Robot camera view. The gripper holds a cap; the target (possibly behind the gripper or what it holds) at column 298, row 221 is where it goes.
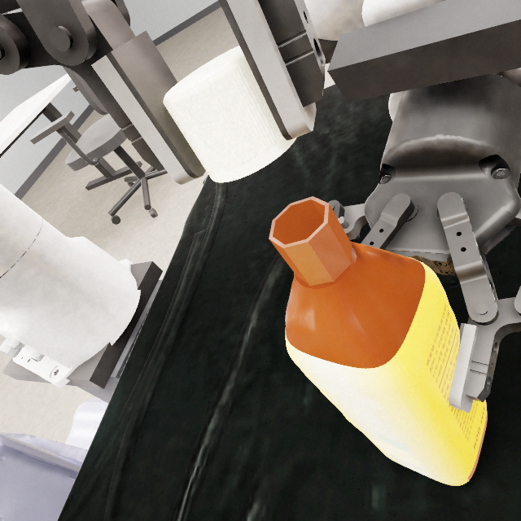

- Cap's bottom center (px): [253, 152]
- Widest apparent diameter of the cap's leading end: 100 px
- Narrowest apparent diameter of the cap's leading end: 33 px
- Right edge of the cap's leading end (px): [296, 126]
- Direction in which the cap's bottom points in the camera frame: [0.46, 0.71, 0.53]
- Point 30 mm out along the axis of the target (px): [254, 152]
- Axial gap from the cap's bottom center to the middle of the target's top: 30 mm
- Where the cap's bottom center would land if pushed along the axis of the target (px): [298, 221]

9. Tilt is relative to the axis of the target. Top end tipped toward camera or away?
away

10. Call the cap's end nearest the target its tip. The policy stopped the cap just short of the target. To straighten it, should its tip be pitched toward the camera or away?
Its tip should be pitched away from the camera.

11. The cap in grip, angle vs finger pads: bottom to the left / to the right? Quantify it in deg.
0°

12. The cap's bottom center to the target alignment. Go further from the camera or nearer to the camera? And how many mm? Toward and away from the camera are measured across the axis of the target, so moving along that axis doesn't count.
0 mm
